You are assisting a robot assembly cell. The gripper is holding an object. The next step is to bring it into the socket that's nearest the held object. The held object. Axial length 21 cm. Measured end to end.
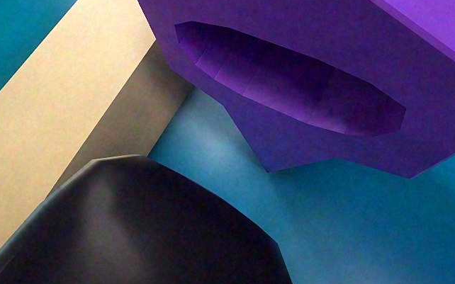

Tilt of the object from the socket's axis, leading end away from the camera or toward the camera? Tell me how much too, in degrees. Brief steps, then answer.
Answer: If it were straight, the object would be seen about 87° from end-on
It's seen about 73° from end-on
Its back end leans 87 - 73 = 14° toward the camera, so its leading end points away from the camera
=> 14° away
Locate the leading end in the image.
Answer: (204, 196)
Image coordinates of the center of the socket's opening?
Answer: (270, 81)
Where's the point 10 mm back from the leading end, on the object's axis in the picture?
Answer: (177, 238)
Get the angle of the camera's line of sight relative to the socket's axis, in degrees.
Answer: 64
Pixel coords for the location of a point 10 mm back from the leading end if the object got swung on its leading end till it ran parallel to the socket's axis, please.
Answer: (179, 240)
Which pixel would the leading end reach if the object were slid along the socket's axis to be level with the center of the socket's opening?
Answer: (269, 80)
